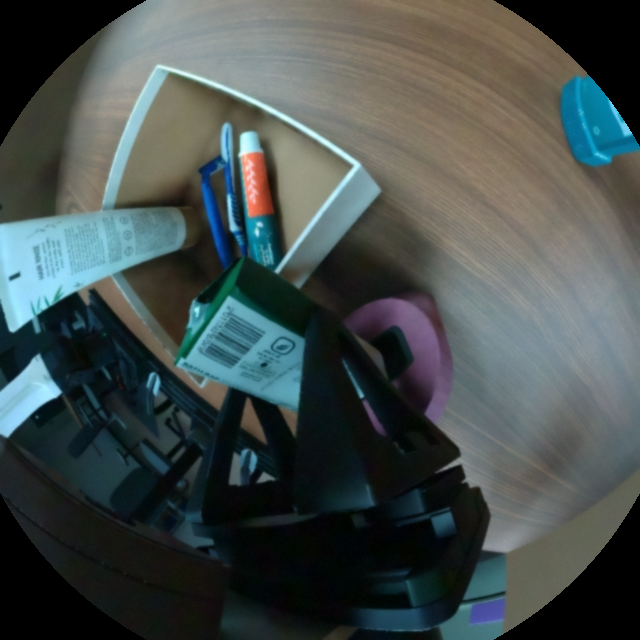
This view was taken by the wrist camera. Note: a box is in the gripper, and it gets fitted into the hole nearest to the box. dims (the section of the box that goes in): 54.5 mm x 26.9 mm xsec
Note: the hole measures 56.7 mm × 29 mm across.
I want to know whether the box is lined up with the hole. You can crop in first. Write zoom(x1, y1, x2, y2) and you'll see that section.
zoom(80, 210, 470, 600)
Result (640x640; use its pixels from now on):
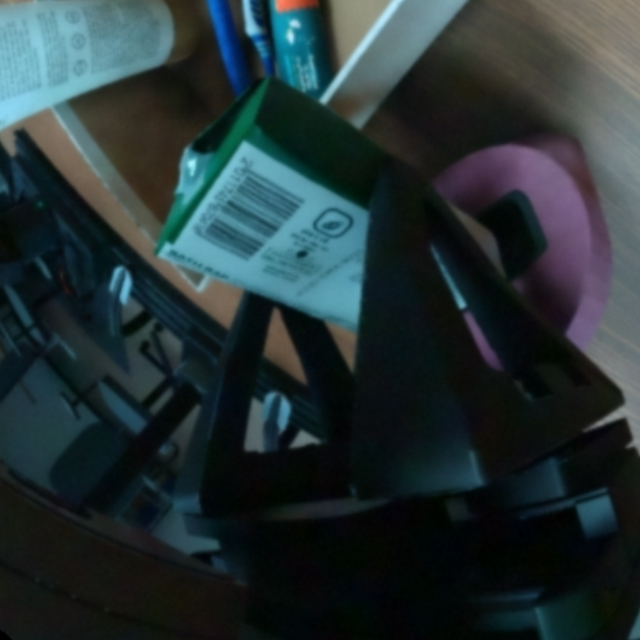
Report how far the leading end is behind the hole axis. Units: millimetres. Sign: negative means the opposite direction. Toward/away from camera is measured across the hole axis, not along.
+0.9
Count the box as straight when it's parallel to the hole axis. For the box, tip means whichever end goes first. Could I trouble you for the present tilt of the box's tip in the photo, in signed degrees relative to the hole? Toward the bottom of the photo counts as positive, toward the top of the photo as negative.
+4°
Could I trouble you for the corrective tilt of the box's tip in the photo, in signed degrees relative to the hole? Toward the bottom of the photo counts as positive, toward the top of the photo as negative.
-4°
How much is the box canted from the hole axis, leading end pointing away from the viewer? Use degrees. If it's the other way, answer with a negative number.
+1
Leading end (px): (436, 290)
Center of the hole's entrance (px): (463, 266)
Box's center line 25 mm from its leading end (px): (384, 264)
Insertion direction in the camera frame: [0.76, 0.42, 0.50]
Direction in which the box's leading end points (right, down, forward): [0.71, 0.48, 0.51]
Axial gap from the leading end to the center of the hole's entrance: 6.5 mm
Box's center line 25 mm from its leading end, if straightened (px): (380, 269)
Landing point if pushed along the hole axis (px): (449, 295)
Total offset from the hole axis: 11.6 mm
